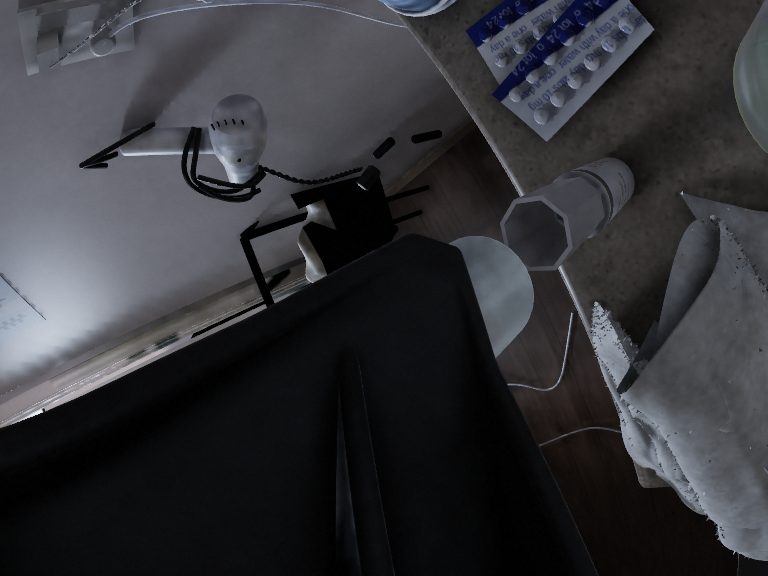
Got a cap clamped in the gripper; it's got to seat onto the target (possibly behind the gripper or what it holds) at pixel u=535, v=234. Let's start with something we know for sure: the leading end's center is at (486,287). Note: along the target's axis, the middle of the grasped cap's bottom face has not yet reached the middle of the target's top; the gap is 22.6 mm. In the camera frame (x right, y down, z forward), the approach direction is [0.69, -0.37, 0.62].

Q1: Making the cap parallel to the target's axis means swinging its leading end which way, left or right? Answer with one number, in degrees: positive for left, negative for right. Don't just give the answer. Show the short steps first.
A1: Leading end at (486,287)
10 mm back along its center line: (466,301)
If it were straight, that would be at (466,301)
The difference has a component of 0.7 px right
At about 3.61 px/mm, that's 0.7 / 3.61 = 0.2 mm
Its tail end leans asin(0.2 / 10) = 1° that way, so its leading end points left
Answer: -1
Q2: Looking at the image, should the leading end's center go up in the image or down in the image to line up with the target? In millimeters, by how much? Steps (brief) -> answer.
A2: Leading end at (486,287), target at (535,234)
Gap along the axis ≈ 22.6 mm
Pushed straight on, it lands at (521,260)
Its miss has a component of 29.5 px down in the image
Scale that way ≈ 2.99 px/mm
Offset = 29.5 / 2.99 = 9.9 mm
Answer: Up, 9.9 mm
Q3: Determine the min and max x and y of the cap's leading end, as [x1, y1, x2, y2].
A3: [442, 234, 535, 335]
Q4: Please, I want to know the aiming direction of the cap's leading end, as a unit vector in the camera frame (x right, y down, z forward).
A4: [0.68, -0.36, 0.64]
